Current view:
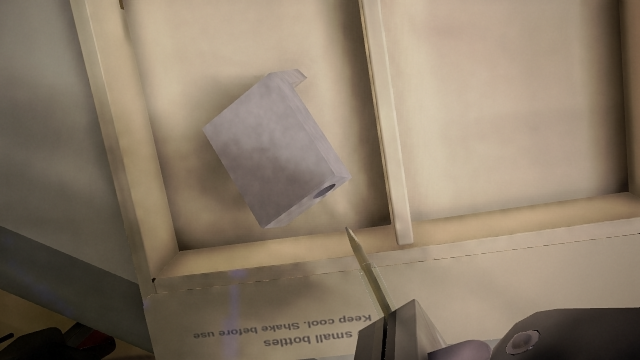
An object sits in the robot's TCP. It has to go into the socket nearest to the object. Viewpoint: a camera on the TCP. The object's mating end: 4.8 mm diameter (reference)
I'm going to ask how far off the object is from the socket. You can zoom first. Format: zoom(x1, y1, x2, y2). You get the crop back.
zoom(240, 130, 450, 340)
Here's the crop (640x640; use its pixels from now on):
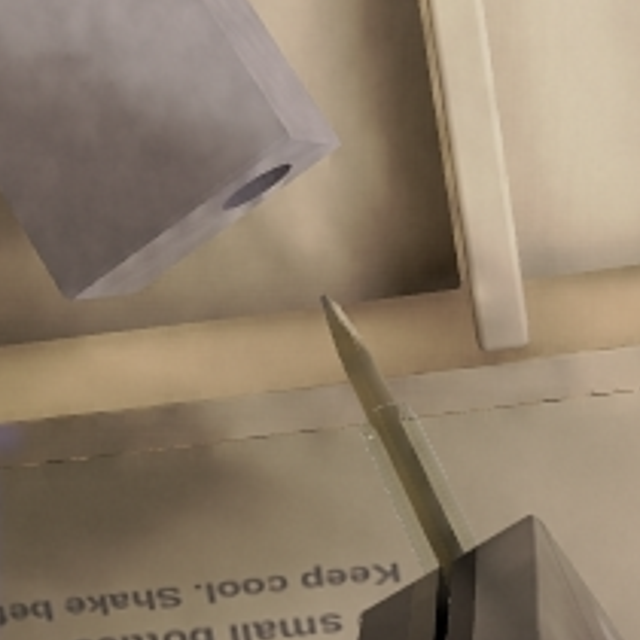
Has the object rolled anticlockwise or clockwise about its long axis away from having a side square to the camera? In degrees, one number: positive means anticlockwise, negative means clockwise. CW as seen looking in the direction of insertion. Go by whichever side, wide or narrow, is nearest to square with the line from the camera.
18
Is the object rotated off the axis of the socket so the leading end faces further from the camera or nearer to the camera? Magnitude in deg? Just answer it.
further, 27°
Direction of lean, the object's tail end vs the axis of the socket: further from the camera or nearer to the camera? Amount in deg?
nearer, 27°
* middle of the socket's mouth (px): (257, 187)
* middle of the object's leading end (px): (329, 300)
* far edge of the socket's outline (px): (261, 193)
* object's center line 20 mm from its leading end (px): (418, 488)
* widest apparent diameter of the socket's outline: 81 px
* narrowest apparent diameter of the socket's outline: 17 px
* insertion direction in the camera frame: [-0.52, -0.82, 0.23]
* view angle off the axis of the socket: 78°
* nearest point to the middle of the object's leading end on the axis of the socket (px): (329, 300)
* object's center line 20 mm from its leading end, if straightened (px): (455, 498)
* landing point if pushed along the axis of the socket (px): (256, 187)
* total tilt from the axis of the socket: 27°
